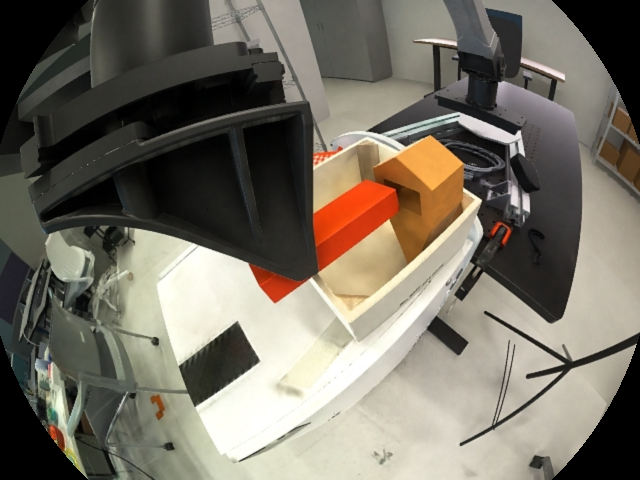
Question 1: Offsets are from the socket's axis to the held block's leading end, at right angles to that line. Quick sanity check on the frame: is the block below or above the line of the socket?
Above

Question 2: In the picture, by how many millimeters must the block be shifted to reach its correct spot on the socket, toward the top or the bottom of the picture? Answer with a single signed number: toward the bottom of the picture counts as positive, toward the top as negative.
+8.6 mm

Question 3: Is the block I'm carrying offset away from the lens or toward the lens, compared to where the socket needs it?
It's offset away from the lens.

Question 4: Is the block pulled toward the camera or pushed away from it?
pushed

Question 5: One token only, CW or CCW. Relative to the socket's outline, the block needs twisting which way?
CW

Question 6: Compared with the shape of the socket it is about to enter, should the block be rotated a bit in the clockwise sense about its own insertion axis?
Yes

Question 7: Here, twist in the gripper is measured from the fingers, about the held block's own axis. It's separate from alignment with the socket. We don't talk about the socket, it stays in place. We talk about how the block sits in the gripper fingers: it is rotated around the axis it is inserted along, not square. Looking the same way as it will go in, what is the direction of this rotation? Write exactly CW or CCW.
CW
